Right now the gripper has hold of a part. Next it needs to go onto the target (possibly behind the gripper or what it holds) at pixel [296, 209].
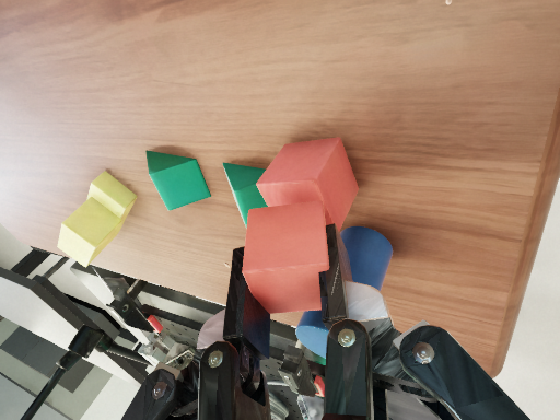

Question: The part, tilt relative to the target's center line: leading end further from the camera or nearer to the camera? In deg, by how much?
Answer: further, 10°

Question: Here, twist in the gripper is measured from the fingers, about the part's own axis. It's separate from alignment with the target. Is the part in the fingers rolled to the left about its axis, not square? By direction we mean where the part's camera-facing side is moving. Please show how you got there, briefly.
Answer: Across its leading end, its midline runs from (256, 232) to (326, 224)
Square in the fingers, that would run from (258, 237) to (324, 220)
So it's rolled about 12° to the right
Answer: no

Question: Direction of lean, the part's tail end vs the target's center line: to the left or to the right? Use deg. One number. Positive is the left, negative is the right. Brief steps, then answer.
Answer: Leading end at (290, 228)
20 mm back along its center line: (291, 270)
If it were straight, that would be at (268, 266)
The difference has a component of 21.4 px to the right
At about 2.71 px/mm, that's 21.4 / 2.71 = 7.9 mm
Its tail end leans asin(7.9 / 20) = 23° that way, so its leading end points to the left
Answer: -23

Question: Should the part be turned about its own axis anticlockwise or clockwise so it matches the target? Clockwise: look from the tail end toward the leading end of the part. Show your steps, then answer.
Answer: Across its leading end, its midline runs from (256, 232) to (326, 224)
Matched to the target, that would run from (259, 238) to (324, 218)
So it's rolled about 16° clockwise
Answer: anticlockwise
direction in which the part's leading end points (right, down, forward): [0.00, -0.73, 0.69]
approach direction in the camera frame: [0.42, -0.68, 0.60]
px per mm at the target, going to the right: 2.4
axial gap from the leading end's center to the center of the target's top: 10.0 mm
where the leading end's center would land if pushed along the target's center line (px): (300, 212)
